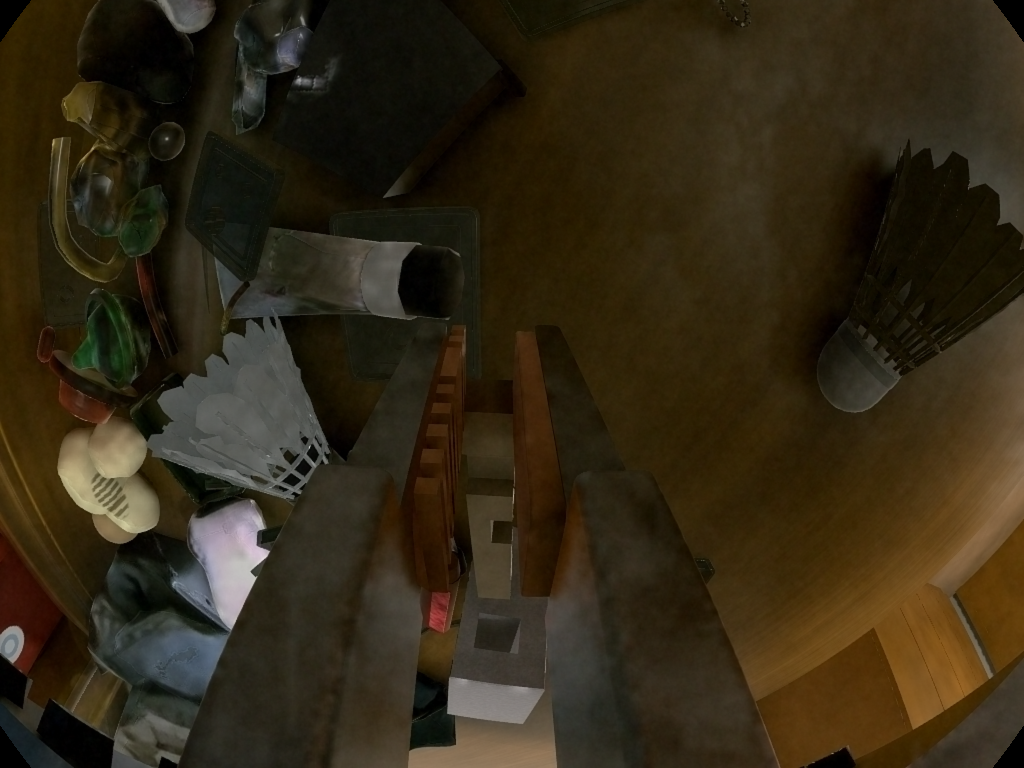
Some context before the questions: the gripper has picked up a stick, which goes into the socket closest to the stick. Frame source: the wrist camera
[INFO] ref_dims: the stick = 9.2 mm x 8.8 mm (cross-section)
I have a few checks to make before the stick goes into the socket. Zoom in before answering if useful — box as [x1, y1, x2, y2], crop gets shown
[370, 480, 600, 710]
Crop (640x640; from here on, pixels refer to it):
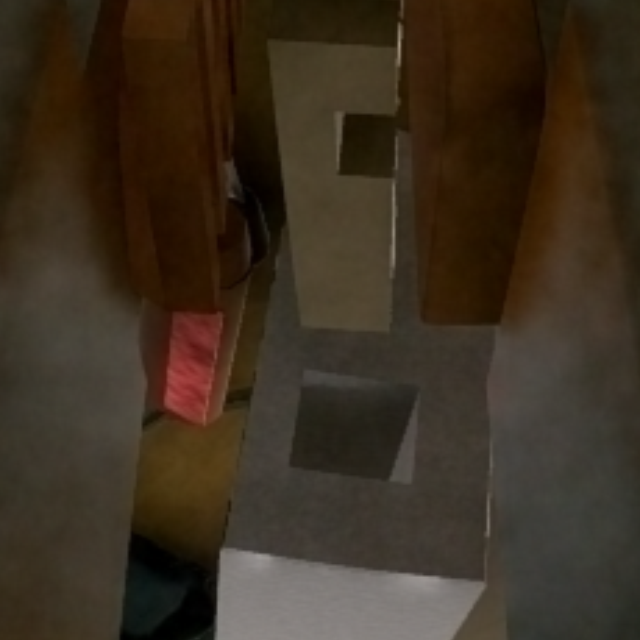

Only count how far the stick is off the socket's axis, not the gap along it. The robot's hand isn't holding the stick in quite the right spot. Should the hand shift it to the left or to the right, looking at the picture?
It should shift it to the right.

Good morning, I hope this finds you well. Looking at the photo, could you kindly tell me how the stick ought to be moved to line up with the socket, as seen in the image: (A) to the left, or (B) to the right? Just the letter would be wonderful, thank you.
B

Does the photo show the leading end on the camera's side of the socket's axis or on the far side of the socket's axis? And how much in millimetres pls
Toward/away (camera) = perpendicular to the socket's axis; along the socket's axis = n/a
5 mm to the far side

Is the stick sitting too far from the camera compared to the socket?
Yes

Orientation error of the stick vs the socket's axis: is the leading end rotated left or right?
Right

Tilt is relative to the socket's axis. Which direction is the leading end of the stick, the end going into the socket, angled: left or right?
right

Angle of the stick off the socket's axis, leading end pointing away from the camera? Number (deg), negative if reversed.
+9

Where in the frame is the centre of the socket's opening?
(356, 425)

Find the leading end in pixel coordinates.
(348, 292)

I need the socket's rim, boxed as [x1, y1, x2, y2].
[288, 369, 420, 483]

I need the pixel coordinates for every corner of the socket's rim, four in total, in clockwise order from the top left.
(304, 369), (420, 385), (411, 483), (288, 466)

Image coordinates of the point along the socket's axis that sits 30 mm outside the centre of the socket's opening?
(390, 291)

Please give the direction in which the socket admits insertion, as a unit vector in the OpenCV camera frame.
[-0.13, 0.86, 0.49]

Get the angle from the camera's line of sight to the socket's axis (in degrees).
28

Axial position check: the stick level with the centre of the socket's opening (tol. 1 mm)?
No

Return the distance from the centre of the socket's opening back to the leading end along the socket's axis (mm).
20

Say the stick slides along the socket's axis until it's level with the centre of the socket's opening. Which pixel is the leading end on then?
(330, 380)

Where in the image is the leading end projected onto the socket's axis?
(377, 341)
